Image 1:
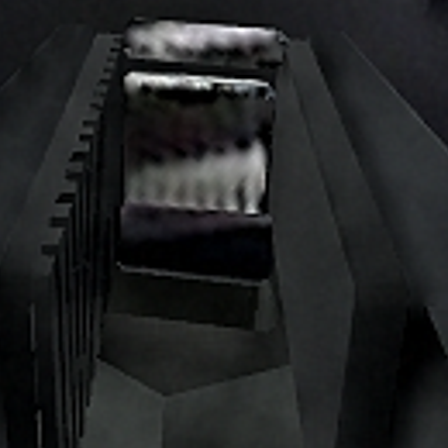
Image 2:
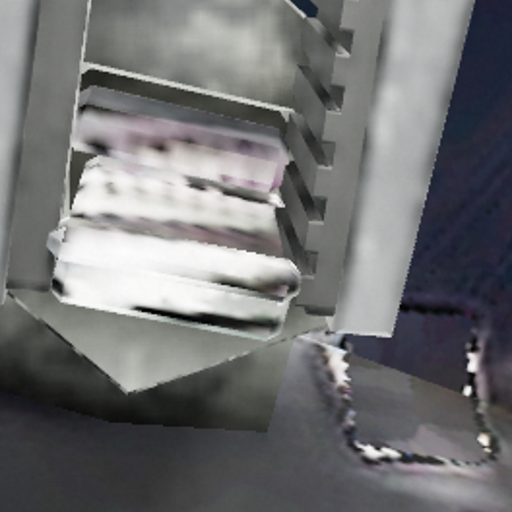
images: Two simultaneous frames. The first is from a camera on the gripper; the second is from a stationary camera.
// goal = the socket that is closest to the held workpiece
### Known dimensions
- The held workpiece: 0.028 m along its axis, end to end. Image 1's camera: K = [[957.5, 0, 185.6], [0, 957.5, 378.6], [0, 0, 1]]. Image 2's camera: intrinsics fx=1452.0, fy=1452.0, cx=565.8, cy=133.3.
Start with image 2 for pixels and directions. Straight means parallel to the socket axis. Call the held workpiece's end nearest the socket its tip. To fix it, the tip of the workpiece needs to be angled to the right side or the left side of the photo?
It needs to be angled to the left side.

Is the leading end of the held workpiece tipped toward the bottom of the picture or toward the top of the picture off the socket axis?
Up
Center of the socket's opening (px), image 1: (186,282)
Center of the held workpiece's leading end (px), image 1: (189,268)
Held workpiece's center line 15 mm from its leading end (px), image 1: (200,145)
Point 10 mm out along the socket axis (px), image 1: (192,214)
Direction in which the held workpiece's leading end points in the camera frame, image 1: [-0.08, 0.89, 0.45]
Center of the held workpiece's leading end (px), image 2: (180,166)
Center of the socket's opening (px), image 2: (180,169)
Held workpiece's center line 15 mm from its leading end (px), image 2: (173,223)
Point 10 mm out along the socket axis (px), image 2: (183,173)
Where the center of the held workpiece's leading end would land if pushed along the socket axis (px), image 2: (179,165)
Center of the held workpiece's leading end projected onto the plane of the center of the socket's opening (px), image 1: (188,284)
